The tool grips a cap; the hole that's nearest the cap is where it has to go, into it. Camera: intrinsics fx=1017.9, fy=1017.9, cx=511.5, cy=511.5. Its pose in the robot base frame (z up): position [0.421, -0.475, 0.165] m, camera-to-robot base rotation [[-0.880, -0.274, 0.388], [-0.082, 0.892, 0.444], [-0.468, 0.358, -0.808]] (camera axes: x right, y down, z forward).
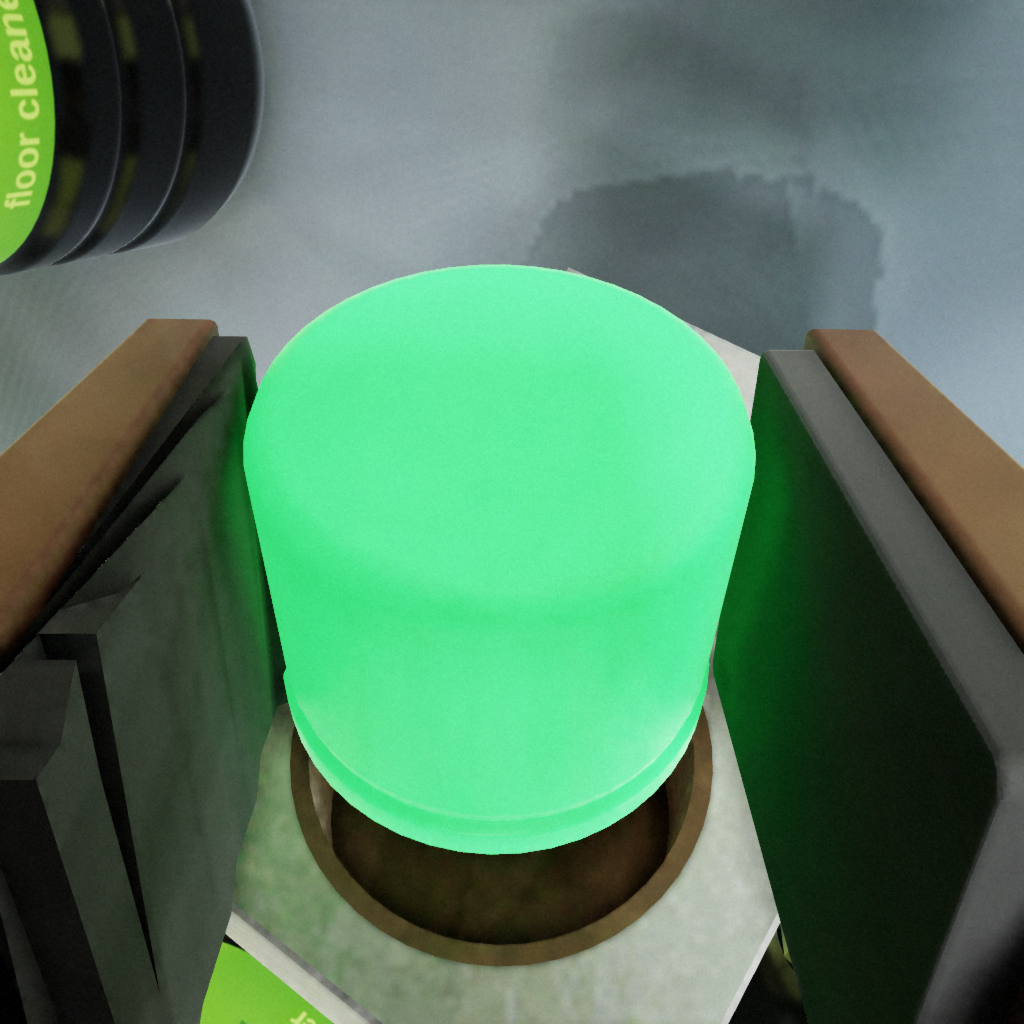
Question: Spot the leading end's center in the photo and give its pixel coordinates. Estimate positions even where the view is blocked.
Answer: (496, 657)
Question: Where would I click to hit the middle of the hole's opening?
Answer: (502, 741)
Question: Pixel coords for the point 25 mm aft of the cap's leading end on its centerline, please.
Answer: (500, 405)
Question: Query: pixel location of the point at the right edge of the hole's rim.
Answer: (693, 744)
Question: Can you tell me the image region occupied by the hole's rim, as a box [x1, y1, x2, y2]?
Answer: [308, 579, 694, 943]
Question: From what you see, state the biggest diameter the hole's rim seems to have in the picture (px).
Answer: 386 px
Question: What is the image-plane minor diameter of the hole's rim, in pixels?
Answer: 363 px
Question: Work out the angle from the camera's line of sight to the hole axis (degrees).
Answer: 23 degrees
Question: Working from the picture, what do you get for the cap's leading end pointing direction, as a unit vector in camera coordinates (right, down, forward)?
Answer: [-0.02, 0.66, 0.75]
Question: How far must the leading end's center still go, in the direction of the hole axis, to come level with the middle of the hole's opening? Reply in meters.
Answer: 0.0156 m
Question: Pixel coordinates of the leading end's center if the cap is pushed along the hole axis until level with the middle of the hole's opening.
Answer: (495, 743)
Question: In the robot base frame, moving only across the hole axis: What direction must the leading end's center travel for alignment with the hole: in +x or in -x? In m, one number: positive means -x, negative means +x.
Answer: 0.0004
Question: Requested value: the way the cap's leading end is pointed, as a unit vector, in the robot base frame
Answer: [0.13, 0.93, -0.36]
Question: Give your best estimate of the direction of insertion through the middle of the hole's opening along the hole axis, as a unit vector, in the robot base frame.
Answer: [0.17, 0.89, -0.43]
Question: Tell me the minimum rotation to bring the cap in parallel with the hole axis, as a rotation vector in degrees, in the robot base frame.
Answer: [-5, 0, -3]
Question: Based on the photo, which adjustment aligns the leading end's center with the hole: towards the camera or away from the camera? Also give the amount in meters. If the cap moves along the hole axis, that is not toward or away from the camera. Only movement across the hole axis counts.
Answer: Away, 0.0002 m
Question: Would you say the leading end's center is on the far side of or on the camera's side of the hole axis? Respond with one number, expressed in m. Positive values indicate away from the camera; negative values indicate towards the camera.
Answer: -0.0002
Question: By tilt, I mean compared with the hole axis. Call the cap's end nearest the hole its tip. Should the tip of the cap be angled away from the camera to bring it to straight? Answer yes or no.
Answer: yes
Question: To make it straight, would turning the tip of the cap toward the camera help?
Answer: No
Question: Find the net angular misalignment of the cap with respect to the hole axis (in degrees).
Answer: 6 degrees
